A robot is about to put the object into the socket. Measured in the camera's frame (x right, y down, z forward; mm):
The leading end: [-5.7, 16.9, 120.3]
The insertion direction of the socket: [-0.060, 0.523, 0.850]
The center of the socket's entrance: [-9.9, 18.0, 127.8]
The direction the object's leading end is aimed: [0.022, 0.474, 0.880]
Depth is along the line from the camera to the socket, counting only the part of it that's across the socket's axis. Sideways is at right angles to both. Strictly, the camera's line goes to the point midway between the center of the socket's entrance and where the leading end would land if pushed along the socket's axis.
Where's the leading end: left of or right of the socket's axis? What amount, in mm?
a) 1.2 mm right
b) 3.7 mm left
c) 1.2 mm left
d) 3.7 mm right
d
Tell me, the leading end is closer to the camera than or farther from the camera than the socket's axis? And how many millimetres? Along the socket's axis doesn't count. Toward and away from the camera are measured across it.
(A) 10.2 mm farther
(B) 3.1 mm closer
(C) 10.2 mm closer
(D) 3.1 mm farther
B
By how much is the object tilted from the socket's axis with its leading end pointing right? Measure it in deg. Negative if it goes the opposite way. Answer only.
5
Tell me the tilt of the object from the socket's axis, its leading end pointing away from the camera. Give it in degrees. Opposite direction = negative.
3
